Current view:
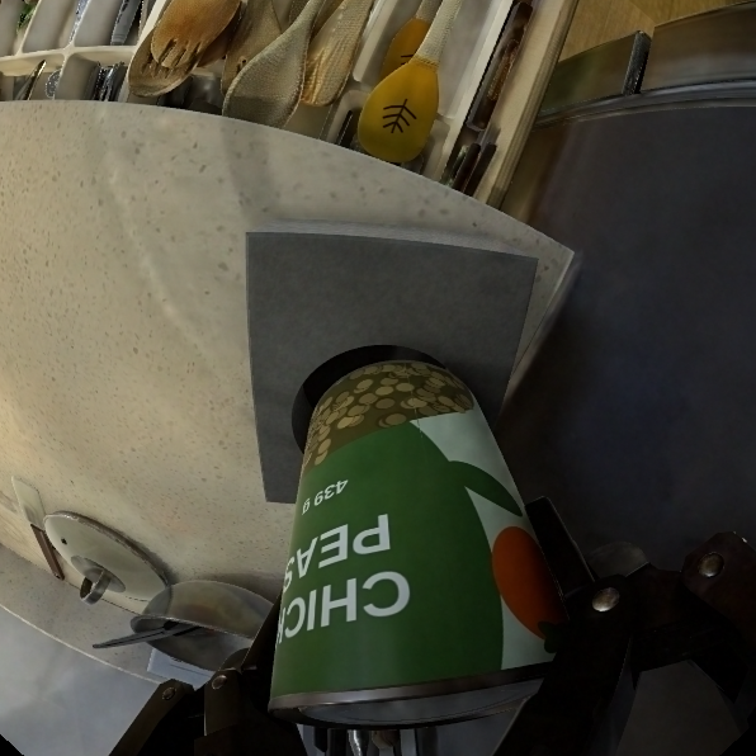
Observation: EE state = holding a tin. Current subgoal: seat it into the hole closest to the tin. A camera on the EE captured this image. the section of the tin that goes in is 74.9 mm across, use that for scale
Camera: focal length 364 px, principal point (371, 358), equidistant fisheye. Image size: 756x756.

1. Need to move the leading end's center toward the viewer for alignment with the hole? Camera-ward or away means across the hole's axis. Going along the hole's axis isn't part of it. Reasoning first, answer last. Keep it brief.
Leading end at (396, 436), hole at (380, 425)
Gap along the axis ≈ 2.6 mm
Pushed straight in, it lands at (395, 432)
Its miss has a component of 8.8 px away from the viewer
Scale that way ≈ 1.81 px/mm
Offset = 8.8 / 1.81 = 4.9 mm
So: Yes

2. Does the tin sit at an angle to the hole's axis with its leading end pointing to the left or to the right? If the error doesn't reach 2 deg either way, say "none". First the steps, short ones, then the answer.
Leading end at (396, 436)
50 mm back along its center line: (408, 530)
If it were straight, that would be at (412, 529)
The difference has a component of 3.6 px to the left
At about 3.06 px/mm, that's 3.6 / 3.06 = 1.2 mm
Its tail end leans asin(1.2 / 50) = 1° that way, so its leading end points to the right
So: none
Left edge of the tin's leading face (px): (312, 445)
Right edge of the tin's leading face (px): (480, 423)
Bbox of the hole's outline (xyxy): [291, 344, 466, 486]
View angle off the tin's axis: 40 deg
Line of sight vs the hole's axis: 37 deg
